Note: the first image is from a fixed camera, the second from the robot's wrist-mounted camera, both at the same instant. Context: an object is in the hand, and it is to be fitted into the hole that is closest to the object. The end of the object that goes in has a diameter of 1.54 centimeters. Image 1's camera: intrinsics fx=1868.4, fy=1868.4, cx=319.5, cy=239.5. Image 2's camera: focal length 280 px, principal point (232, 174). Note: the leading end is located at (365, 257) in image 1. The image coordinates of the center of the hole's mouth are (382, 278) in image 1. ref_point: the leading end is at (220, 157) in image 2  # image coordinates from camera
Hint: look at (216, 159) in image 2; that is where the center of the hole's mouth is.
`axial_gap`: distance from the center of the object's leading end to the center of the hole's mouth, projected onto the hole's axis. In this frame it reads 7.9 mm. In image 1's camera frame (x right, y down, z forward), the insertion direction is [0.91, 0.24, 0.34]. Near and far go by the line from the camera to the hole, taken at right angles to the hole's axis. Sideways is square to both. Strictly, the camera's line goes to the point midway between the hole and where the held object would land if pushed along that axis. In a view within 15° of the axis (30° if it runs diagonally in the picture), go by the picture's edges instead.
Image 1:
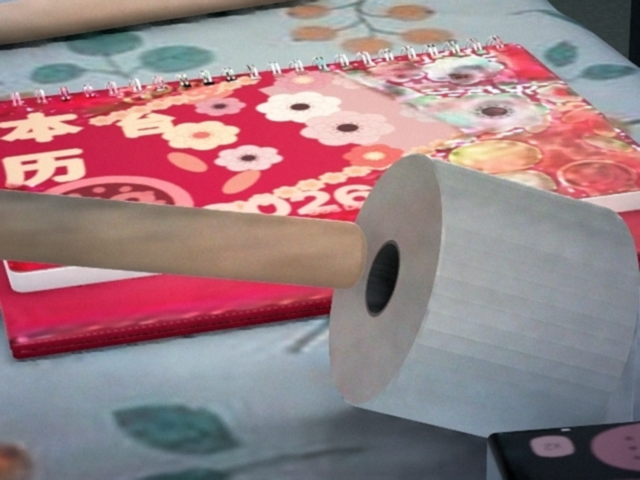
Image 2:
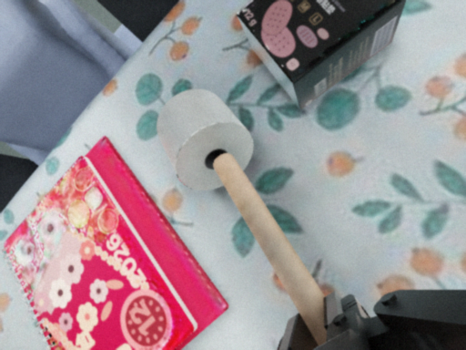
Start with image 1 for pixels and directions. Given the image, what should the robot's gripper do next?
Swing the object's tail end 10 deg up in the image and 8 deg closer to the camera, pivoting on its leading end. Move the object 4 mm down in the image and 6 mm farther from the camera. Then push it straight in.

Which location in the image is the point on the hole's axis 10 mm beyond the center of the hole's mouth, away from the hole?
(343, 268)

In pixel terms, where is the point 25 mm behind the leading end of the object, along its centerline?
(257, 247)

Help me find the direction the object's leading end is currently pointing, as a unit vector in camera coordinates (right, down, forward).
[0.98, 0.09, 0.20]

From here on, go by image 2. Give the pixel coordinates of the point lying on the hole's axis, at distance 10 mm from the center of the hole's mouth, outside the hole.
(222, 167)

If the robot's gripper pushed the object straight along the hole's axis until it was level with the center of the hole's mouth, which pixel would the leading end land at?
(216, 151)

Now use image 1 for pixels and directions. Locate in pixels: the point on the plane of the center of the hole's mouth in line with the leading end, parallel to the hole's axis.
(396, 265)
